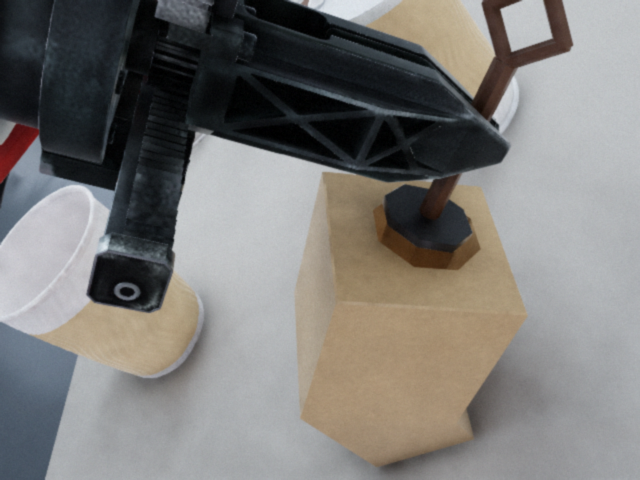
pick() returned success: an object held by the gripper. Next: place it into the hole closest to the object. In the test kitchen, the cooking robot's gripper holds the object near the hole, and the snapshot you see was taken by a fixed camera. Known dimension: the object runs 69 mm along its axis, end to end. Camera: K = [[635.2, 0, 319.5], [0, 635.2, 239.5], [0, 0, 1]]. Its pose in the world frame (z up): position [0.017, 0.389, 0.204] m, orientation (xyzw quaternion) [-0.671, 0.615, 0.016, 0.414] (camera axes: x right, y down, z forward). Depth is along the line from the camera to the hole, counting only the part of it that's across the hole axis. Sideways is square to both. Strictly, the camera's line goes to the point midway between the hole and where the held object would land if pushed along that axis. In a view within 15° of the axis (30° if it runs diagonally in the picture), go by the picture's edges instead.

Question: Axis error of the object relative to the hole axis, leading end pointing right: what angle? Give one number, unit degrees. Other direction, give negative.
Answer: -4.0
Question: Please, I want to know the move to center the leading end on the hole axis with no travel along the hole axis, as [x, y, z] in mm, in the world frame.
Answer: [1.6, -0.9, -1.3]
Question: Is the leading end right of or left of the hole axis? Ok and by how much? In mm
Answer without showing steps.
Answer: 1 mm left
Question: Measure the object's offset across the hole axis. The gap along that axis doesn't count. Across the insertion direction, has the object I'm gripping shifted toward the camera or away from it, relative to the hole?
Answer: It has shifted toward the camera.
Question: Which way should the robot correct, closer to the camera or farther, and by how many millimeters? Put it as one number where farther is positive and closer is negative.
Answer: +2 mm
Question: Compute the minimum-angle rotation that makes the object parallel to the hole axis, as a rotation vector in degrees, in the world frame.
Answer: [-5, -5, -3]
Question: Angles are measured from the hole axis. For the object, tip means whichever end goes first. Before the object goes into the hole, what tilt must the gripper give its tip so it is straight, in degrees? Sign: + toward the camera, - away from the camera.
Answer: -6.4°
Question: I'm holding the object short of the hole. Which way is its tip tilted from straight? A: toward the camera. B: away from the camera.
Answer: A
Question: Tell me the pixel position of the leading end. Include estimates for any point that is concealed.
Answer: [424, 221]
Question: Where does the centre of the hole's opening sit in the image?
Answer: [426, 229]
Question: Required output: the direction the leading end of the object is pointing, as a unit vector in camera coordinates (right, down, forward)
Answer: [-0.28, 0.73, 0.63]
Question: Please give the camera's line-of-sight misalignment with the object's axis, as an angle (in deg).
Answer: 56.5
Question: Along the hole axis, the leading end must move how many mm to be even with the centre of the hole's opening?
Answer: 4 mm
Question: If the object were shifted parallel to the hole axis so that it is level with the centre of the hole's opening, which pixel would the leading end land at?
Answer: [420, 231]
